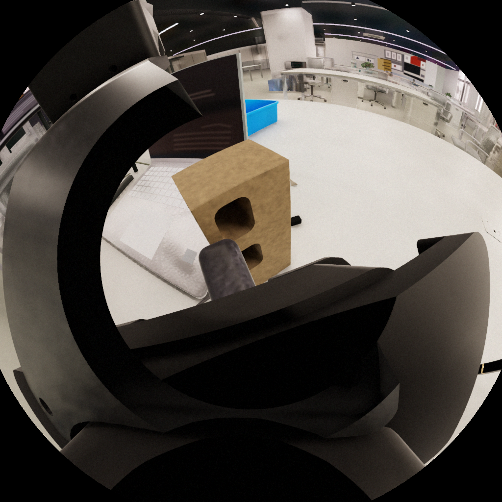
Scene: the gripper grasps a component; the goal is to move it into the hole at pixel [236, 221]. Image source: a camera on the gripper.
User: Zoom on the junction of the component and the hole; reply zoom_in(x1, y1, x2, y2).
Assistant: zoom_in(140, 190, 280, 330)
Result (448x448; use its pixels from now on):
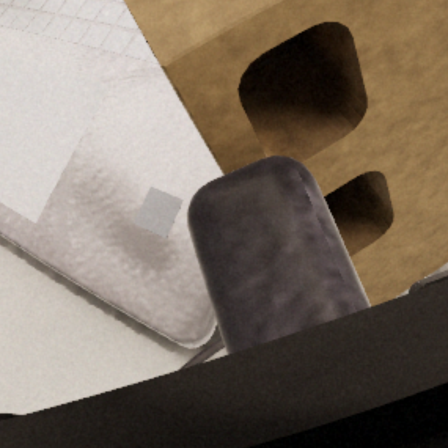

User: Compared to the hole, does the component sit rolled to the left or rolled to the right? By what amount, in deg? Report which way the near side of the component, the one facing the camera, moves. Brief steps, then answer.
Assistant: Across its leading end, its midline runs from [214, 212] to [295, 176]
Matched to the hole, that would run from [213, 211] to [296, 177]
So it's rolled about 2° to the left
So: left, 2°

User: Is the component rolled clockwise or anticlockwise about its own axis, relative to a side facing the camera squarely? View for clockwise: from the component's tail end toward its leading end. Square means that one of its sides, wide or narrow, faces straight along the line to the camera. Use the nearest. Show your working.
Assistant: Across its leading end, its midline runs from [214, 212] to [295, 176]
Square to the camera, that would run from [212, 209] to [296, 179]
So it's rolled about 7° anticlockwise
So: anticlockwise

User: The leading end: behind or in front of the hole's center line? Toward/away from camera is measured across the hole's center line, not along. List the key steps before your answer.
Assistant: Leading end at [254, 194], hole at [308, 99]
Gap along the axis ≈ 10.9 mm
Pushed straight in, it lands at [235, 165]
Its miss has a component of 10.2 px away from the viewer
Scale that way ≈ 2.72 px/mm
Offset = 10.2 / 2.72 = 3.7 mm
So: behind

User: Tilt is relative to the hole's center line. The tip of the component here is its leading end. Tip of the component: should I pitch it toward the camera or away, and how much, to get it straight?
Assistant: Away, 6°

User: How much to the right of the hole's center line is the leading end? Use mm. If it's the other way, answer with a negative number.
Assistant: -23.7

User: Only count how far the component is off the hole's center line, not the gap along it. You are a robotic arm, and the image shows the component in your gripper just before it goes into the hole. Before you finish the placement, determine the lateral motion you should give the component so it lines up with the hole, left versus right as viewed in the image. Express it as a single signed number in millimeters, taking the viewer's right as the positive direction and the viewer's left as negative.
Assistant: +23.7 mm
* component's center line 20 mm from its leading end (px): [281, 268]
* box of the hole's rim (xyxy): [239, 21, 367, 166]
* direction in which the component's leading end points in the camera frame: [-0.37, -0.82, 0.44]
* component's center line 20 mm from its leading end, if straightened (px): [294, 255]
